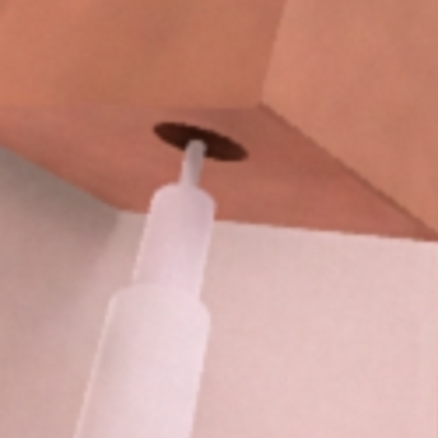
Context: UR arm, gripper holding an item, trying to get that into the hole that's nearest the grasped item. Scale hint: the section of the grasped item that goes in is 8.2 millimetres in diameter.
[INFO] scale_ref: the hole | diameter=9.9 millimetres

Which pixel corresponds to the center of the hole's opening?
[200, 142]
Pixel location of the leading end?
[197, 141]
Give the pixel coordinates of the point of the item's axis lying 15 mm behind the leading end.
[162, 302]
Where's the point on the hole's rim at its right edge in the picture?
[249, 157]
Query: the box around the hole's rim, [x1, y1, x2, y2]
[153, 122, 248, 161]
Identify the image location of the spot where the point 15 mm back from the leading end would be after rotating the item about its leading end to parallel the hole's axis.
[144, 320]
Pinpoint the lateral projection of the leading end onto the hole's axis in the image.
[196, 155]
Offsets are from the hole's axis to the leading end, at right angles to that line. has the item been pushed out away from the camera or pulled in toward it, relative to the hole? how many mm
pulled in toward the camera, 4.9 mm
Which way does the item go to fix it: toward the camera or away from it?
Away from the camera, 4.9 mm.
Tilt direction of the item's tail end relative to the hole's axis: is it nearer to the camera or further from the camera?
Nearer
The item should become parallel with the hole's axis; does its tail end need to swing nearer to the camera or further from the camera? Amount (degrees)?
Further, 20°
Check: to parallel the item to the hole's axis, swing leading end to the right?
Yes
